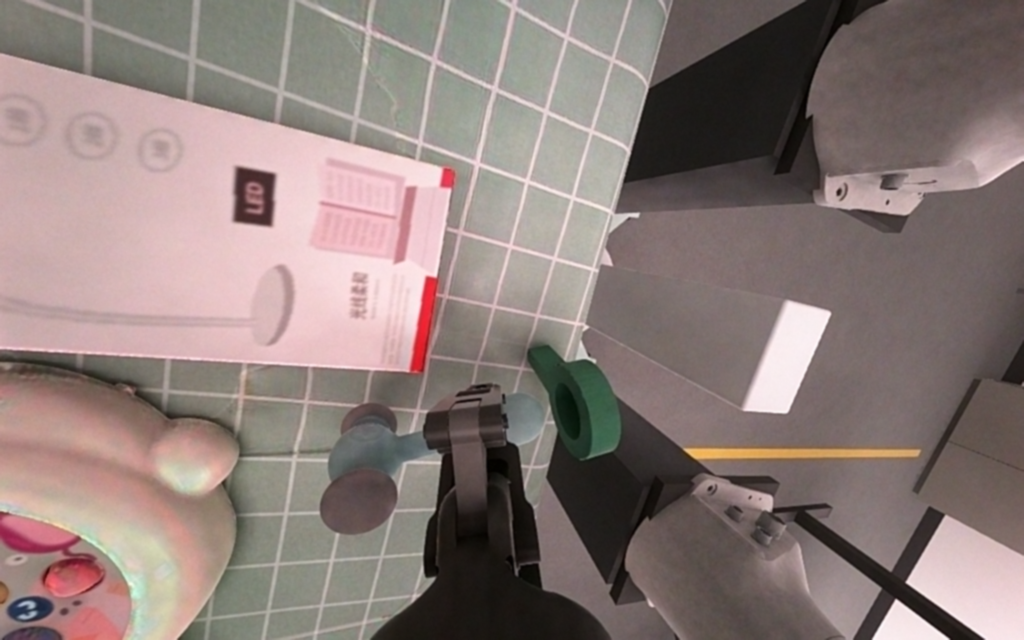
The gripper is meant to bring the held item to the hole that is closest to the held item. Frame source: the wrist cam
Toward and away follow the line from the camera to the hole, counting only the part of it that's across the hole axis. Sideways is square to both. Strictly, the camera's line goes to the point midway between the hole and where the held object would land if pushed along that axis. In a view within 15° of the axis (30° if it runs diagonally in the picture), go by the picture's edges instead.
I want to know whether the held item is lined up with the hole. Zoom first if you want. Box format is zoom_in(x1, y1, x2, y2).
zoom_in(400, 290, 650, 540)
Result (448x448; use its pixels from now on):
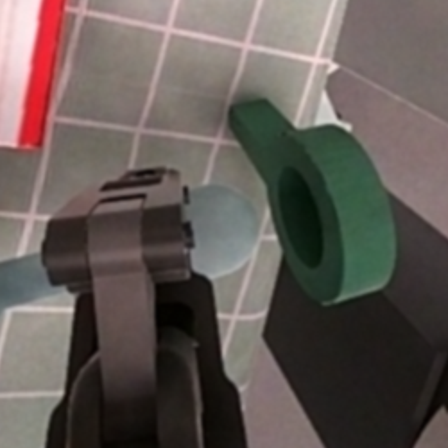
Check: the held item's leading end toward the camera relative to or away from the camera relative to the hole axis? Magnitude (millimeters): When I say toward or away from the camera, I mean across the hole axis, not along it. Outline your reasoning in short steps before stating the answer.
Leading end at (257, 217), hole at (298, 216)
Gap along the axis ≈ 14.1 mm
Pushed straight in, it lands at (292, 208)
Its miss has a component of 4.5 px away from the camera
Scale that way ≈ 1.0 px/mm
Offset = 4.5 / 1.0 = 4.5 mm
Answer: away, 4.5 mm
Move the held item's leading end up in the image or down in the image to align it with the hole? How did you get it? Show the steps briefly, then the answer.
Leading end at (257, 217), hole at (298, 216)
Gap along the axis ≈ 14.1 mm
Pushed straight in, it lands at (292, 208)
Its miss has a component of 9.1 px up in the image
Scale that way ≈ 2.84 px/mm
Offset = 9.1 / 2.84 = 3.2 mm
Answer: down
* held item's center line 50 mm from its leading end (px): (122, 252)
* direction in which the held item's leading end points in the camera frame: [0.95, -0.16, 0.28]
